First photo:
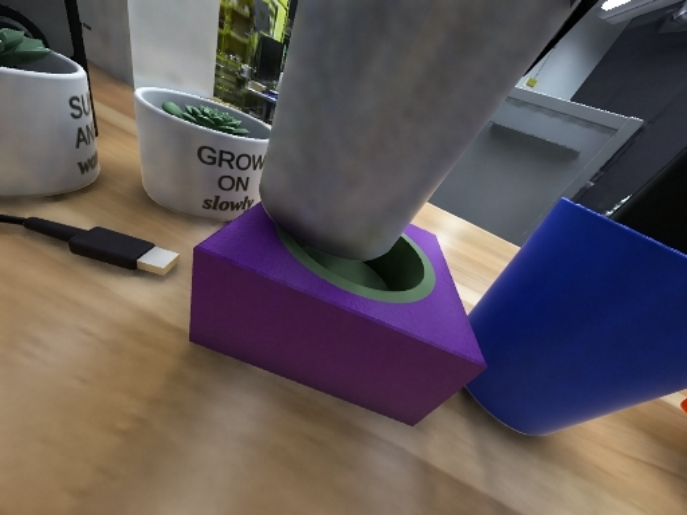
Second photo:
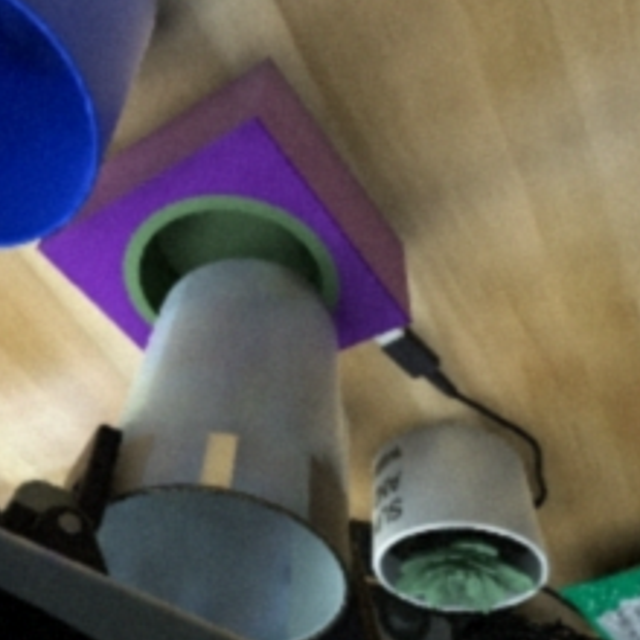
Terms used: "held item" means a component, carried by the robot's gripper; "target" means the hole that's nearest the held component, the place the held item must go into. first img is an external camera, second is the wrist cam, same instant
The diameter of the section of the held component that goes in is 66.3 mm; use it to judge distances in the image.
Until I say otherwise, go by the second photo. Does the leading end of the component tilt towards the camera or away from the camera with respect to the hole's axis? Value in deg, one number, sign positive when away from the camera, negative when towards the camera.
5

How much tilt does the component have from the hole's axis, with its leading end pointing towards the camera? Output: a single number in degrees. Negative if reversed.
-5

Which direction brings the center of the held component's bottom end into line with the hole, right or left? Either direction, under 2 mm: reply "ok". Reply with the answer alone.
Left

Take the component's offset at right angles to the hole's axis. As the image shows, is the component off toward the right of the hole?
Yes

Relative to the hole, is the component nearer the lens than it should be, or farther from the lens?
Farther

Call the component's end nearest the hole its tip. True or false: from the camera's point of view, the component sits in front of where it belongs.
False
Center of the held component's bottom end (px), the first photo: (328, 215)
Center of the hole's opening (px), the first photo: (359, 239)
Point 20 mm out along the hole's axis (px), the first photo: (378, 201)
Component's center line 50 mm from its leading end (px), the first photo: (382, 100)
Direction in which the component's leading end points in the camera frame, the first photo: [-0.41, 0.71, 0.57]
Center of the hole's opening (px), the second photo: (229, 285)
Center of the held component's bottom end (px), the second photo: (248, 327)
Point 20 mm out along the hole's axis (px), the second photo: (221, 324)
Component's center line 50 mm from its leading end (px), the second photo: (231, 430)
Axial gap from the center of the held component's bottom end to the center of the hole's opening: 3 mm
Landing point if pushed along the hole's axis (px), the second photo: (249, 320)
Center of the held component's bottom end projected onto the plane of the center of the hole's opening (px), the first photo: (326, 221)
